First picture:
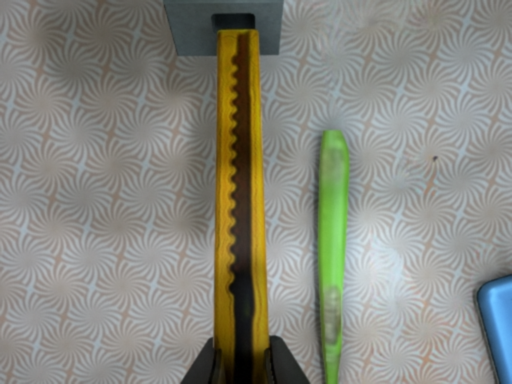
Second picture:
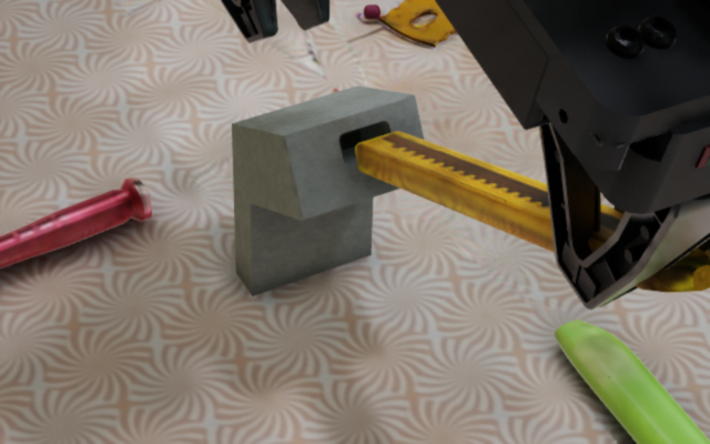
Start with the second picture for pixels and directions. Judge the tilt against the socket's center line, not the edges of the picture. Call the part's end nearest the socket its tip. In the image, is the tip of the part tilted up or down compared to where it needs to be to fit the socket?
up

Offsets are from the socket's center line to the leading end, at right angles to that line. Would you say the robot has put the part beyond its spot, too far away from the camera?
Yes

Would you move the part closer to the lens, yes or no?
Yes

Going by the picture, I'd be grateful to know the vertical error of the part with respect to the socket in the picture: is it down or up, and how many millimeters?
Down, 1.2 mm

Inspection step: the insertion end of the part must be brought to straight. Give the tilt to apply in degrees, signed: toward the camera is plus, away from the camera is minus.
-3°

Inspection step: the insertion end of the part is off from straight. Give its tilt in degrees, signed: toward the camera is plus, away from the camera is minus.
3°
